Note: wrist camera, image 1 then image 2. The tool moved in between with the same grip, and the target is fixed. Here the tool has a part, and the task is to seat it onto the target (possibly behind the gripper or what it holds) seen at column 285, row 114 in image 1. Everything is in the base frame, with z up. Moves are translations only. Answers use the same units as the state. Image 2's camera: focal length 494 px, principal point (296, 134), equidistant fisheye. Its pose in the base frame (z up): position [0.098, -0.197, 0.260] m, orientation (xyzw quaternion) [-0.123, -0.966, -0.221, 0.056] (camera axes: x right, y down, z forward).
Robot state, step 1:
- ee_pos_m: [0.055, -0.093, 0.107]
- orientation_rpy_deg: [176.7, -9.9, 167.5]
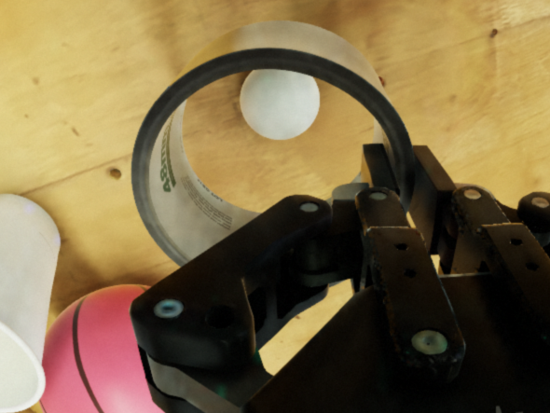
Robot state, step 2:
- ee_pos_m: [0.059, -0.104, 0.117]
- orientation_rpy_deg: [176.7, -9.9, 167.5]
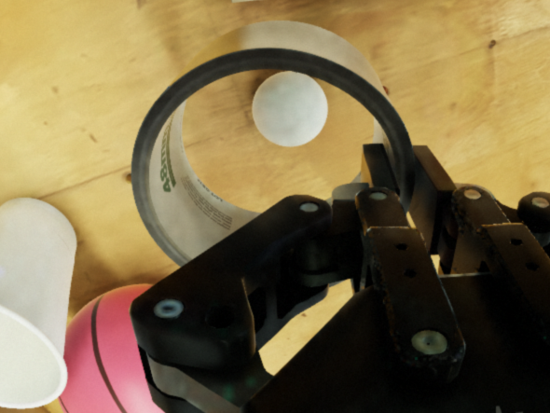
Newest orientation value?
[176.7, -9.9, 167.5]
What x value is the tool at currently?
0.059
